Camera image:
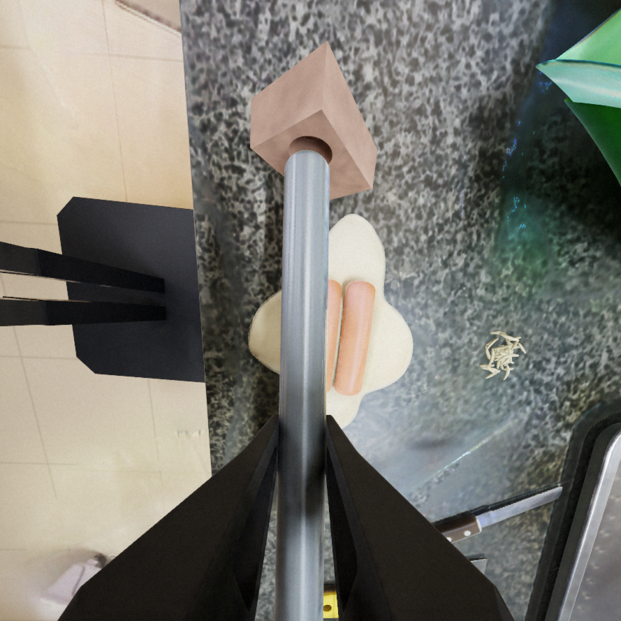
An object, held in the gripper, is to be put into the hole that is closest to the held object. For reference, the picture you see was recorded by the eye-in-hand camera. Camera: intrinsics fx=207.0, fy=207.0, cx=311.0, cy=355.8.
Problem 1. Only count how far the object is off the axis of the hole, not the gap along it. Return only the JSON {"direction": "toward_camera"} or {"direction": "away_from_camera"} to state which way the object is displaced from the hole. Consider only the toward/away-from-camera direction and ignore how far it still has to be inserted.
{"direction": "toward_camera"}
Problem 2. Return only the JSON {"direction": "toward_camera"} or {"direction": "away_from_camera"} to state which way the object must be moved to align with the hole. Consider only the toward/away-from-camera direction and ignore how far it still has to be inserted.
{"direction": "away_from_camera"}
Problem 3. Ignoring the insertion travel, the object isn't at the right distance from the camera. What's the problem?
It's too close to the camera.
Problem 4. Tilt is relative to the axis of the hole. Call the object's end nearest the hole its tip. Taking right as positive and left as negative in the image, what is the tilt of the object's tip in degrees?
-3.0°
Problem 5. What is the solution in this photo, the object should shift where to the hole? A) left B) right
B
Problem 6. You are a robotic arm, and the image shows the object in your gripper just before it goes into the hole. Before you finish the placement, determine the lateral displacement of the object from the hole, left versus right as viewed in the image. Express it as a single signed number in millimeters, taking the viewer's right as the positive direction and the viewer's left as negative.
-1.1 mm
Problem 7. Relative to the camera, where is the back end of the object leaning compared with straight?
Toward the camera
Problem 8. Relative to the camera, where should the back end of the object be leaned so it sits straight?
Away from the camera
